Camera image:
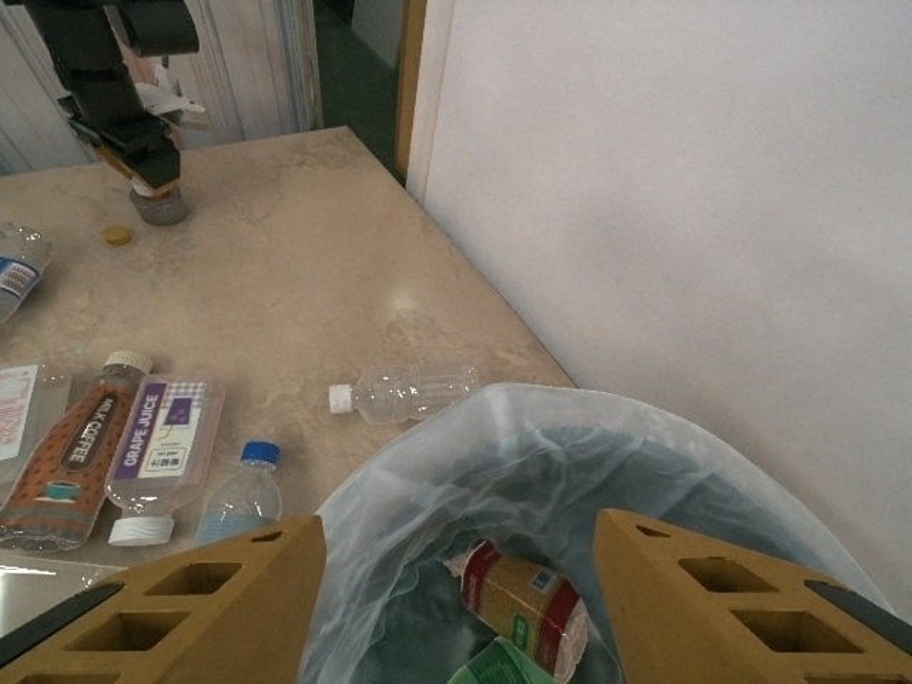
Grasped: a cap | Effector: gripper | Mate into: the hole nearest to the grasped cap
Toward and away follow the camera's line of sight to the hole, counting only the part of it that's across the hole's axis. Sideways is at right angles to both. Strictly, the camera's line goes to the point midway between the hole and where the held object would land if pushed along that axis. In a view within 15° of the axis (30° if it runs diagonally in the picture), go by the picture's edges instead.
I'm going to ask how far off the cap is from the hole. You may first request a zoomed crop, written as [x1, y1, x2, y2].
[70, 110, 220, 260]
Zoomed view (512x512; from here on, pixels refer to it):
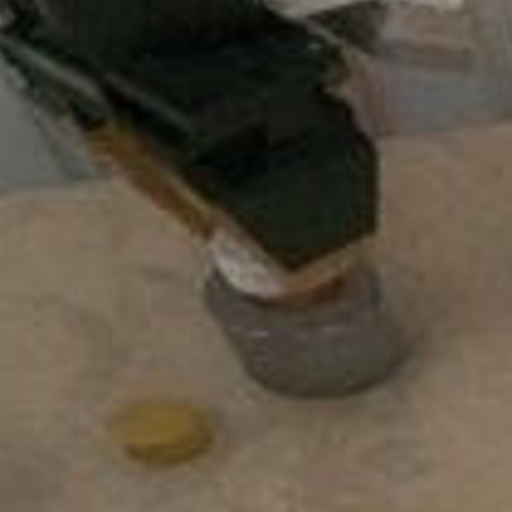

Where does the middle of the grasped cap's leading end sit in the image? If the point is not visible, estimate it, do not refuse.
(272, 269)

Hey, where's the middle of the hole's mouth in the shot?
(293, 287)

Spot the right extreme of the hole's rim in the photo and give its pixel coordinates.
(341, 277)

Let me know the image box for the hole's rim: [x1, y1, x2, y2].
[241, 260, 343, 314]

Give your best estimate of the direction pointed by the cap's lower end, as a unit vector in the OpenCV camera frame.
[-0.24, 0.49, 0.84]

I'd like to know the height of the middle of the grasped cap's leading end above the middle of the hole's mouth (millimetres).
8.9

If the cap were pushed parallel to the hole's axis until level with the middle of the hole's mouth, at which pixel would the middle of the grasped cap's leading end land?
(282, 288)

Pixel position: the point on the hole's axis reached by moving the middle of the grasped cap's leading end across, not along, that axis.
(283, 267)

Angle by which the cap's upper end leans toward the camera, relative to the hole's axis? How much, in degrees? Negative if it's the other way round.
4

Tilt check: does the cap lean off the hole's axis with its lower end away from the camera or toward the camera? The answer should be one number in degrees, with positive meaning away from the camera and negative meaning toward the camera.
4
